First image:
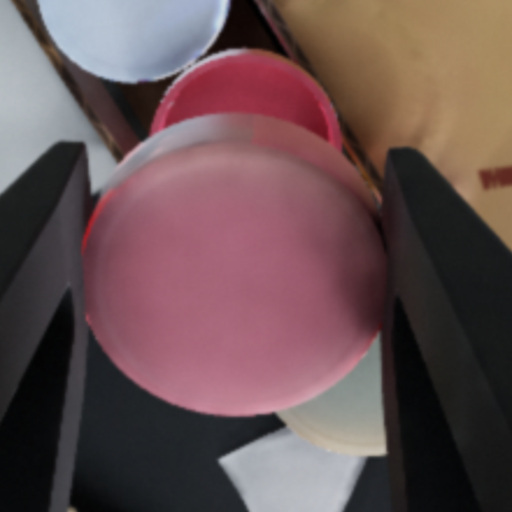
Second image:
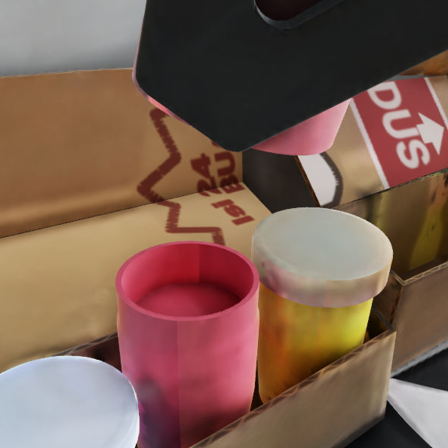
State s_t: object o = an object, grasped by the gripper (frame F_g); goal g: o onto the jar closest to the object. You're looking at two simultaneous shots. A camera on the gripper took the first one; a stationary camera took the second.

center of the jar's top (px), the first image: (245, 150)
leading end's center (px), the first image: (236, 250)
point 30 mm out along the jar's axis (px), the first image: (244, 178)
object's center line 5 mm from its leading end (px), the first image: (235, 270)
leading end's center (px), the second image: (237, 107)
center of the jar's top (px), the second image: (189, 276)
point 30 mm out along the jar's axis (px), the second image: (186, 110)
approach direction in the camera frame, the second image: [-0.11, 0.84, 0.53]
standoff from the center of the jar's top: 31.1 mm
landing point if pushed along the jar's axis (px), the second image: (231, 279)
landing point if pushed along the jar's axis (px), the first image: (239, 207)
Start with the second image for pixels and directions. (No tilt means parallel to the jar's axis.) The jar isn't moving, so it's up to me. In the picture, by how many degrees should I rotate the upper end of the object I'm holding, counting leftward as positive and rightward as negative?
14°
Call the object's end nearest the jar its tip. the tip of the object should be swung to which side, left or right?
right
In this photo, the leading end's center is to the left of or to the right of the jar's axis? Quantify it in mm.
right, 7.4 mm
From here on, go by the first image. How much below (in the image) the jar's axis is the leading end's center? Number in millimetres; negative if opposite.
7.4
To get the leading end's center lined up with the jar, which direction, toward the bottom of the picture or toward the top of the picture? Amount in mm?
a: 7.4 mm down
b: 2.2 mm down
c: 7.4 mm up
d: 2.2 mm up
c
